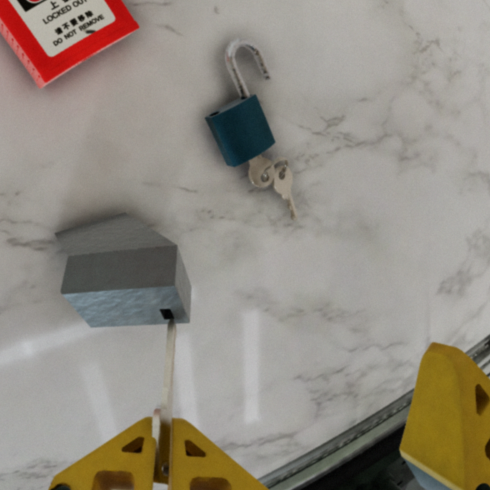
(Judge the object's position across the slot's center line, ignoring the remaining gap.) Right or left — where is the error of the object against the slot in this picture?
Right

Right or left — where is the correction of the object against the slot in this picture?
Left

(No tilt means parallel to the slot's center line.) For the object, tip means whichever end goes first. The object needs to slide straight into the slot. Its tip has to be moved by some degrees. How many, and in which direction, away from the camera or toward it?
3 degrees, away from the camera.

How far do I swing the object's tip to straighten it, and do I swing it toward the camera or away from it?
3°, away from the camera

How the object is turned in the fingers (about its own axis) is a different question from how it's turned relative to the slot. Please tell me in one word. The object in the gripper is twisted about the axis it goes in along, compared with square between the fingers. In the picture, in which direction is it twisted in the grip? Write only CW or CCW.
CCW

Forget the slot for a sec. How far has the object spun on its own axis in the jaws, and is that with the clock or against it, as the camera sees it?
14 degrees against the clock

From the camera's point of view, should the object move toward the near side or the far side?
Toward the near side.

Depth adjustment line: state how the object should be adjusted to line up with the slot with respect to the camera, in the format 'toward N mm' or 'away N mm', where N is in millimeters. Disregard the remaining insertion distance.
toward 2.5 mm
